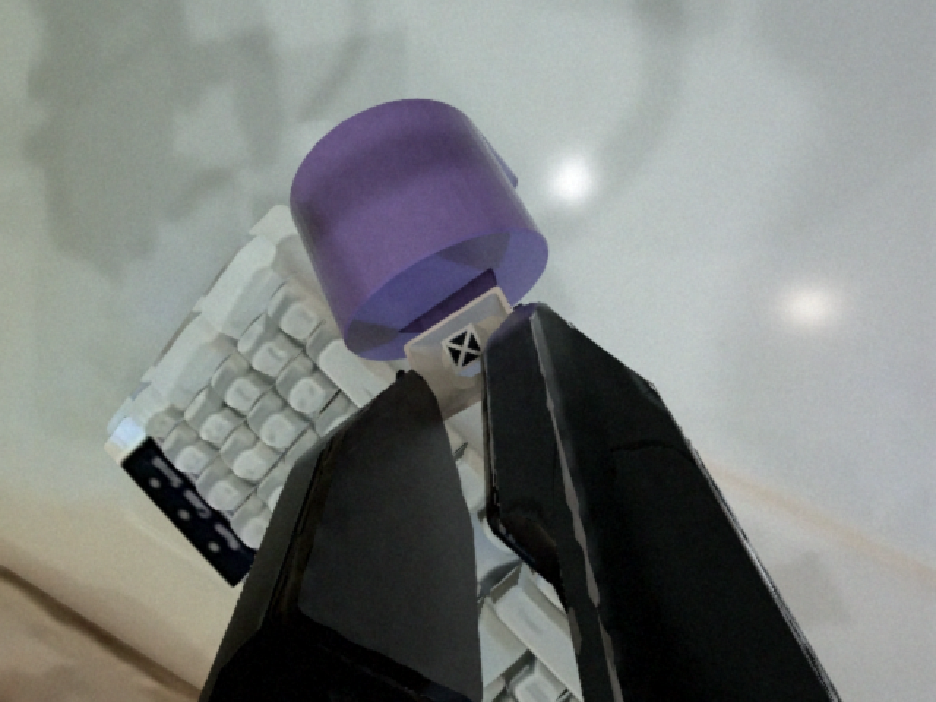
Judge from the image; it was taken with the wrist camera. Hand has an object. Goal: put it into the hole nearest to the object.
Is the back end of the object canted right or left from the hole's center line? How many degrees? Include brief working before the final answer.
Leading end at [457, 320]
10 mm back along its center line: [477, 363]
If it were straight, that would be at [479, 362]
The difference has a component of 1.8 px left
At about 5.04 px/mm, that's 1.8 / 5.04 = 0.4 mm
Its back end leans asin(0.4 / 10) = 2° that way, so its leading end points right
Final answer: 2° left

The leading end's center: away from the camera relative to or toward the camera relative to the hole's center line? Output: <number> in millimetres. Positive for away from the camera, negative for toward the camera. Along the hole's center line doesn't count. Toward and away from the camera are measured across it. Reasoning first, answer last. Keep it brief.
Leading end at [457, 320], hole at [452, 305]
Gap along the axis ≈ 4.8 mm
Pushed straight in, it lands at [447, 301]
Its miss has a component of 5.5 px toward the camera
Scale that way ≈ 1.87 px/mm
Offset = 5.5 / 1.87 = 2.9 mm
Final answer: -2.9

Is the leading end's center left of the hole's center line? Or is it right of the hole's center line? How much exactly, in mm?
0.4 mm left

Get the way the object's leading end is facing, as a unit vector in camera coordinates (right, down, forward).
[-0.40, -0.86, 0.32]

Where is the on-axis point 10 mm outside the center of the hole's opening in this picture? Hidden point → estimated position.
[472, 345]

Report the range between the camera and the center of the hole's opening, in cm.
9.7 cm

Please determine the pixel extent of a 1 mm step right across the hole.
4.7

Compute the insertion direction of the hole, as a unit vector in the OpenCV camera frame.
[-0.43, -0.85, 0.29]

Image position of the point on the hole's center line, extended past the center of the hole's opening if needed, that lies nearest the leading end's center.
[461, 324]
